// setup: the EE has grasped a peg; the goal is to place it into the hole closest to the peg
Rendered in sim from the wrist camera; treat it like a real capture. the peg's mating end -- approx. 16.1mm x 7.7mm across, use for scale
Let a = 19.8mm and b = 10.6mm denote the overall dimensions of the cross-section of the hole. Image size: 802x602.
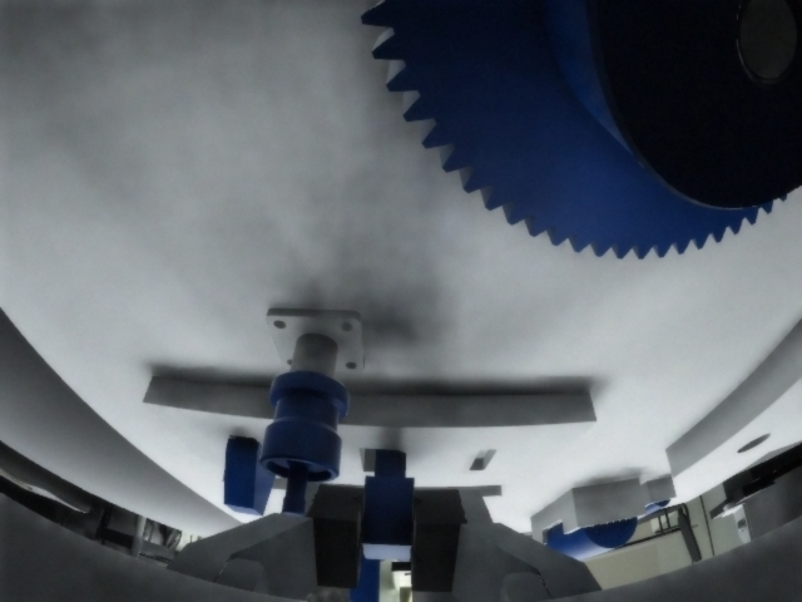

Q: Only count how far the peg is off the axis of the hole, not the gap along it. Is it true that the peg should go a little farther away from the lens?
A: Yes
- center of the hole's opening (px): (380, 461)
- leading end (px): (391, 462)
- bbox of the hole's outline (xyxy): [359, 448, 399, 472]
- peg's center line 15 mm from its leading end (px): (388, 514)
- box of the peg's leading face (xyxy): [376, 449, 406, 473]
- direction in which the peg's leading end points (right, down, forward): [0.03, -0.67, 0.74]
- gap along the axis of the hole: 1 mm
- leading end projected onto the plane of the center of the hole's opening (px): (391, 458)
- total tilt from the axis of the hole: 4°
